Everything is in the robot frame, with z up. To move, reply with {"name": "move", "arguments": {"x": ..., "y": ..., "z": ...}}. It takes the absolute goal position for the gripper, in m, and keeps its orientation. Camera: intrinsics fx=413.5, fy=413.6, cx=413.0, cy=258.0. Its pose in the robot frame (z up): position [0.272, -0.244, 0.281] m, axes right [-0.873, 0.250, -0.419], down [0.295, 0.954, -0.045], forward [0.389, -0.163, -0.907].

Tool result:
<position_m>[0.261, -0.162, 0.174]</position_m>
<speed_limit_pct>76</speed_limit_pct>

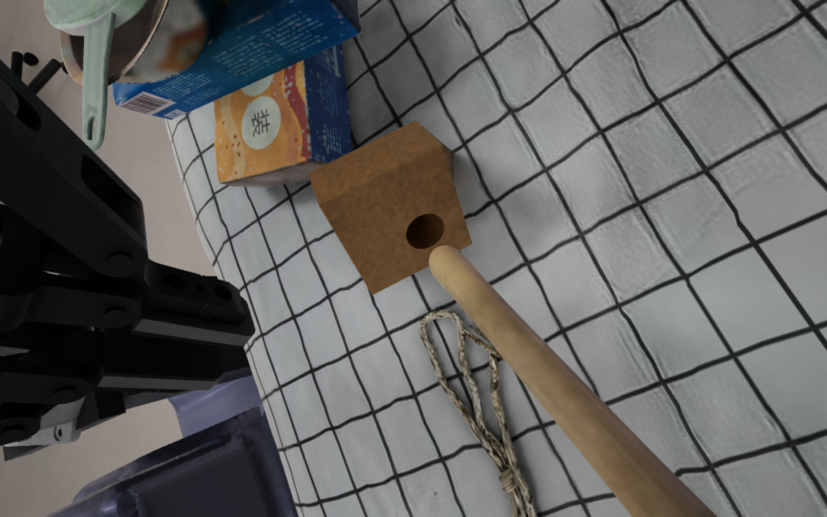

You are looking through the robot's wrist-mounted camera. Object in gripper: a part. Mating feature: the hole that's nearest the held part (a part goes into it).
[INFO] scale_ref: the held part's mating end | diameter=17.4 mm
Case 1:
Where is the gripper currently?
[0.261, -0.162, 0.174]
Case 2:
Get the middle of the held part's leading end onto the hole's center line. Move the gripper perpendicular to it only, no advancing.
{"name": "move", "arguments": {"x": 0.260, "y": -0.159, "z": 0.169}}
